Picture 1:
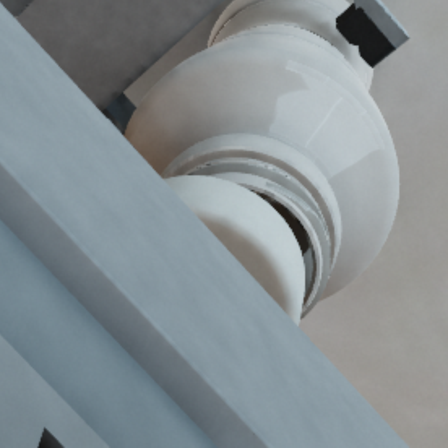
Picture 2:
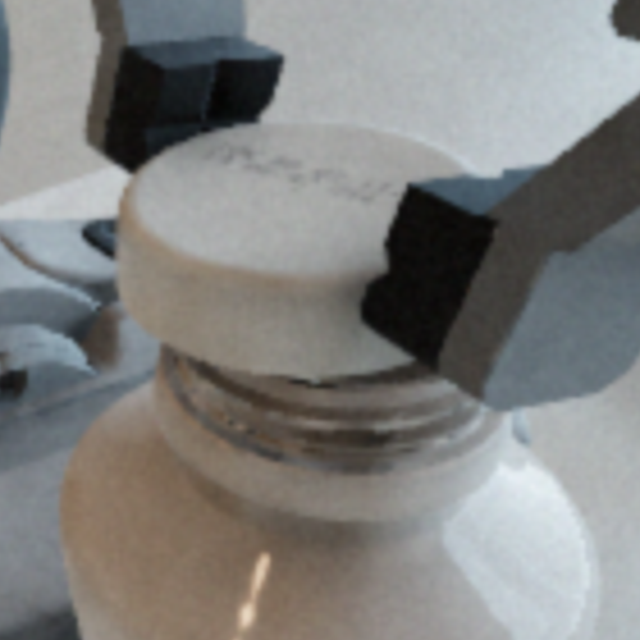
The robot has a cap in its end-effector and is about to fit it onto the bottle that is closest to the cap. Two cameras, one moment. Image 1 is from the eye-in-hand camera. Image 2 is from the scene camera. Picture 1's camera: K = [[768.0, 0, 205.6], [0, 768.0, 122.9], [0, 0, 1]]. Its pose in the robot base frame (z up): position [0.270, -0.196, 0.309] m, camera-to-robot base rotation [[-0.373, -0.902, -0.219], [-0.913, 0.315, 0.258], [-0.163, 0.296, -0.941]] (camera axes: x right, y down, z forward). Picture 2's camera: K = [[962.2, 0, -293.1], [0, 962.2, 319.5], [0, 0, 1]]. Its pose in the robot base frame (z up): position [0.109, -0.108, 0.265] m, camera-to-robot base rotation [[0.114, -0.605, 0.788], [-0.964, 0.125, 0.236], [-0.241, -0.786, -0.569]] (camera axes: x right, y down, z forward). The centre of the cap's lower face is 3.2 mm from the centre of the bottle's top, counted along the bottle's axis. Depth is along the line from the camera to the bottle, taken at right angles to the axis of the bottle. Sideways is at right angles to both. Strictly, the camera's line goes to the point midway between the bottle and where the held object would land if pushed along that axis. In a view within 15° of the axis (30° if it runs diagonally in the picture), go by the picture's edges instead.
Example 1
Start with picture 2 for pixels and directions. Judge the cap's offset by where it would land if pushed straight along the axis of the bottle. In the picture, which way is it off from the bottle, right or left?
left
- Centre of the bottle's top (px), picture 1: [232, 263]
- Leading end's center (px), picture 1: [200, 272]
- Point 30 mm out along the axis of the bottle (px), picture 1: [206, 356]
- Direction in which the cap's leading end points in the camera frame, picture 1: [0.18, -0.29, 0.94]
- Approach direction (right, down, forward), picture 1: [0.16, -0.30, 0.94]
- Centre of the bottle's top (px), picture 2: [334, 302]
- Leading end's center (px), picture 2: [284, 279]
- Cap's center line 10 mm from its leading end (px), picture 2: [291, 211]
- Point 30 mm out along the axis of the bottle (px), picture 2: [370, 77]
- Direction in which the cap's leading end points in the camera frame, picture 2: [0.25, 0.79, 0.56]
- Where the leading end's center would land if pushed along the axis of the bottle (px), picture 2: [281, 300]
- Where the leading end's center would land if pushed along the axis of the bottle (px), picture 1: [203, 263]

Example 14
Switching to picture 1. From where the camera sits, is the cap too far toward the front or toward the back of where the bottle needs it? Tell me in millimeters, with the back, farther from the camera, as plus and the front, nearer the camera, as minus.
+2.0 mm

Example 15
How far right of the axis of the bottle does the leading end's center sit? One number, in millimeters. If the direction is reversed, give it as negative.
-5.2

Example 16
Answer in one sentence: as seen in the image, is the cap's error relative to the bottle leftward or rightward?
Its error is leftward.
